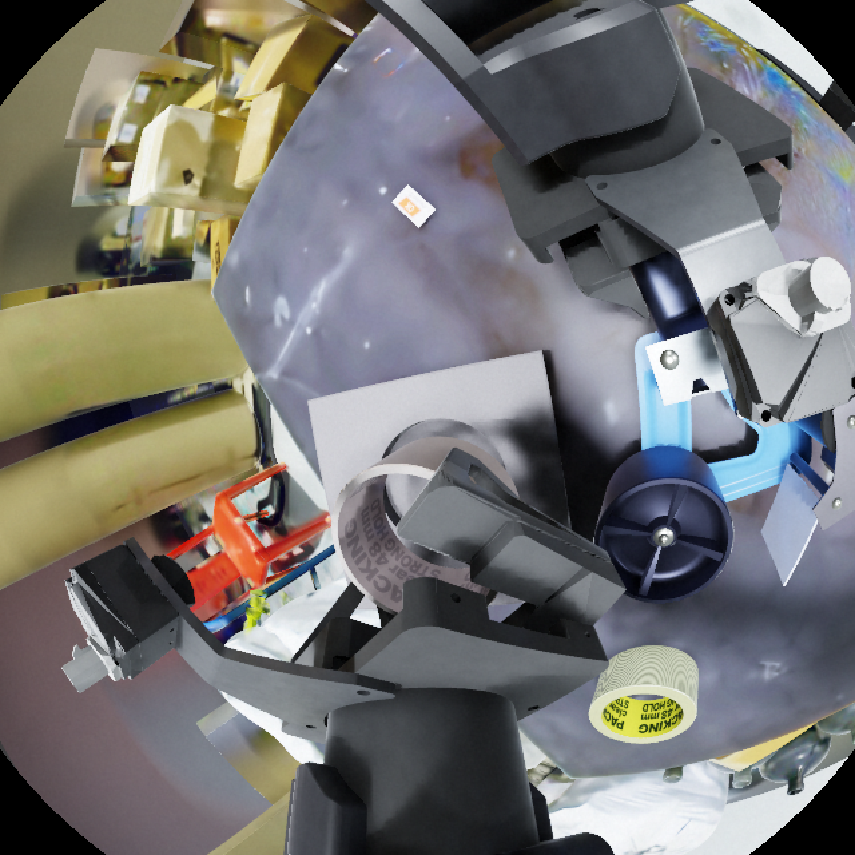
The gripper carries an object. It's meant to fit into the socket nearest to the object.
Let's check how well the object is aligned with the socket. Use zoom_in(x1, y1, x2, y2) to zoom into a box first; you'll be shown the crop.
zoom_in(290, 310, 540, 560)
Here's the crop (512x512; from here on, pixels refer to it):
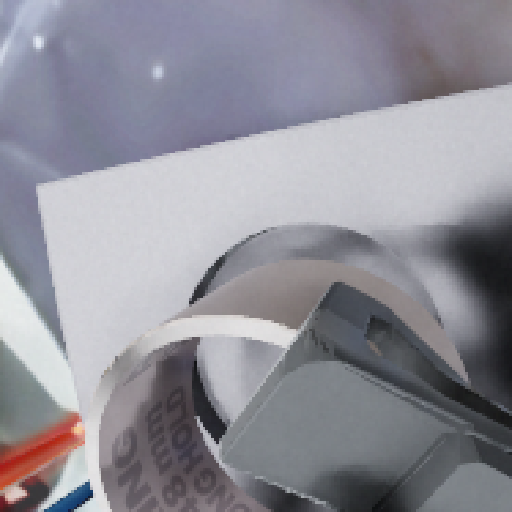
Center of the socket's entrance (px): (308, 360)
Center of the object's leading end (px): (318, 410)
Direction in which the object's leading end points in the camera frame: [0.36, -0.21, 0.91]
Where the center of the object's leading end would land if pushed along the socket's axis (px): (338, 382)
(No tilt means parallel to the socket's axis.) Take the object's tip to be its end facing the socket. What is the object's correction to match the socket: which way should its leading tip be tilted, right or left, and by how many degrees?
Left, 7 degrees
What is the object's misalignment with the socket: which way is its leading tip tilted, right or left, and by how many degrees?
Right, 7 degrees
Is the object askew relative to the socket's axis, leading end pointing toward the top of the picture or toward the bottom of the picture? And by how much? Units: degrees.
9° up
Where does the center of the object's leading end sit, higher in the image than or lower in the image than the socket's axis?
Lower
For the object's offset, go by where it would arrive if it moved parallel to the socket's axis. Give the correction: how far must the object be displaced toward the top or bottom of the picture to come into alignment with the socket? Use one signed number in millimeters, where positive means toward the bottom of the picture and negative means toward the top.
-6.4 mm
